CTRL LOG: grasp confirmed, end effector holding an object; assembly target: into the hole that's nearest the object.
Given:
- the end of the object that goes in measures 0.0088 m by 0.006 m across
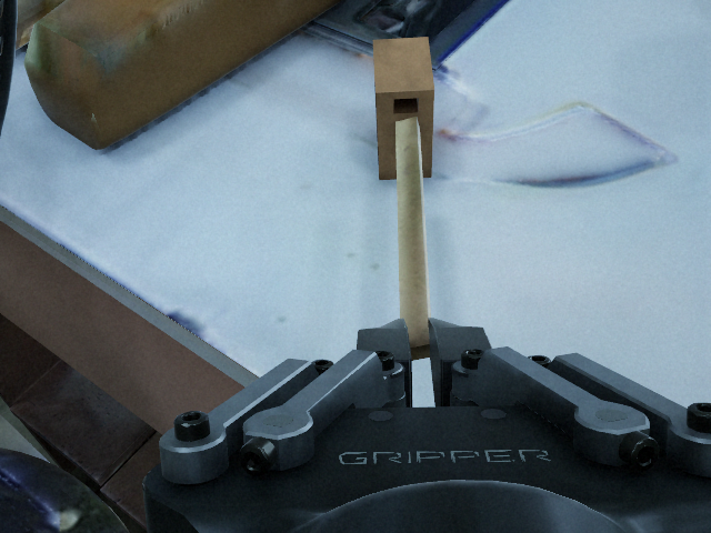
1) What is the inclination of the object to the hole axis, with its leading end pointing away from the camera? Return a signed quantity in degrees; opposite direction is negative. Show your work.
If it were straight, the object would be seen about 41° from end-on
It's seen about 36° from end-on
Its rear end leans 41 - 36 = 5° towards the camera, so its leading end points away from the camera
Final answer: 5

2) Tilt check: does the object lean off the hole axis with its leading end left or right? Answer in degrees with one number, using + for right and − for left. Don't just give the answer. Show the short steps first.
Leading end at (407, 125)
50 mm back along its center line: (411, 210)
If it were straight, that would be at (415, 219)
The difference has a component of 3.5 px left
At about 2.89 px/mm, that's 3.5 / 2.89 = 1.2 mm
Its rear end leans asin(1.2 / 50) = 1° that way, so its leading end points right
Final answer: 1

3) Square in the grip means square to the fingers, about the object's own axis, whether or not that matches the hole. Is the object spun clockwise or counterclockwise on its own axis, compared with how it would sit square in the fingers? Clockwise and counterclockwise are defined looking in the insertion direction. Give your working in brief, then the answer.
Across its leading end, its midline runs from (396, 127) to (418, 122)
Square in the fingers, that would run from (396, 125) to (418, 124)
So it's rolled about 15° counterclockwise
Final answer: Counterclockwise

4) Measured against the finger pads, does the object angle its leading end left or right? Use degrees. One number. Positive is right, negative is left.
1

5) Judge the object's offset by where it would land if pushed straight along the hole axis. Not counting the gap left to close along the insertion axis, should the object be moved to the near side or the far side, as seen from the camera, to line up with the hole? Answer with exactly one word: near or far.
far

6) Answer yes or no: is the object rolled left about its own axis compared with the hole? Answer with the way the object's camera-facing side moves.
Yes

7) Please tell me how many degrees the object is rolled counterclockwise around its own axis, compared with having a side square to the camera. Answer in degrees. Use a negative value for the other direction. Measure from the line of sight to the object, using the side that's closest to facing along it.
13
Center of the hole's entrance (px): (406, 106)
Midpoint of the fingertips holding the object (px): (415, 322)
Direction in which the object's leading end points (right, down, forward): [0.02, -0.72, 0.69]
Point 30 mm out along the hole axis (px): (410, 157)
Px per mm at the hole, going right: 2.5
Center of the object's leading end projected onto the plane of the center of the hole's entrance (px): (405, 101)
